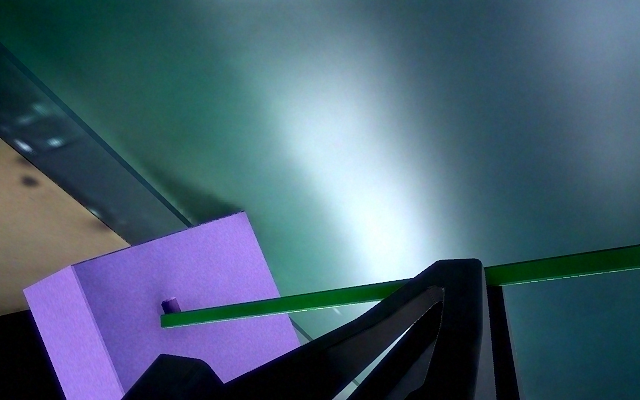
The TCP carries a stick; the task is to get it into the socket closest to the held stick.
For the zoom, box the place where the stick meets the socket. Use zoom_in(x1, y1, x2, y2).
zoom_in(90, 250, 210, 370)
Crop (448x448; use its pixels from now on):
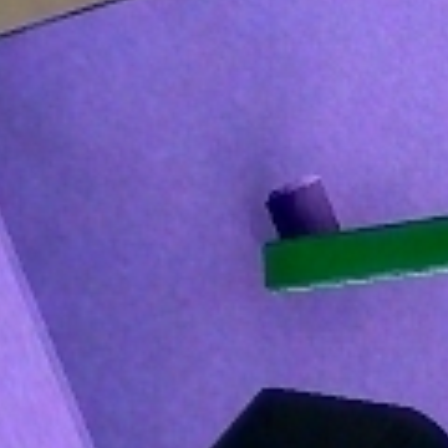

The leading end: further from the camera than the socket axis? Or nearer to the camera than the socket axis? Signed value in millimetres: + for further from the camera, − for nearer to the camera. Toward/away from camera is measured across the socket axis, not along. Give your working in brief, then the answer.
Leading end at (278, 266), socket at (306, 224)
Gap along the axis ≈ 3.0 mm
Pushed straight in, it lands at (261, 272)
Its miss has a component of 58.0 px nearer to the camera
Scale that way ≈ 6.82 px/mm
Offset = 58.0 / 6.82 = 8.5 mm
Answer: -8.5

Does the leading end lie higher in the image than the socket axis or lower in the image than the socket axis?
Lower

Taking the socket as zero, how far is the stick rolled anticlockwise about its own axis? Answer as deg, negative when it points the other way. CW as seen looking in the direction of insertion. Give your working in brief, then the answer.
Across its leading end, its midline runs from (277, 241) to (279, 291)
Matched to the socket, that would run from (271, 242) to (285, 289)
So it's rolled about 19° clockwise
Answer: -19

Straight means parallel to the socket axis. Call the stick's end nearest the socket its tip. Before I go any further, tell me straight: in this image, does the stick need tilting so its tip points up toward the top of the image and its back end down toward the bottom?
No

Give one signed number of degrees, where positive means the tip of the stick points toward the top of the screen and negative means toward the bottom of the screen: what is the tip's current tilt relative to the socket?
8
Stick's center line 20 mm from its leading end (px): (398, 249)
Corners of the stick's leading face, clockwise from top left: (262, 241), (292, 240), (294, 290), (263, 292)
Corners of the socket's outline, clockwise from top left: (262, 196), (317, 171), (349, 250), (296, 278)
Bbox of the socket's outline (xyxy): [262, 171, 349, 278]
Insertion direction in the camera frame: [-0.79, 0.35, 0.51]
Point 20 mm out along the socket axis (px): (420, 180)
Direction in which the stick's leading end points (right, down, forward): [-0.81, 0.21, 0.54]
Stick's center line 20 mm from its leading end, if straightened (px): (395, 223)
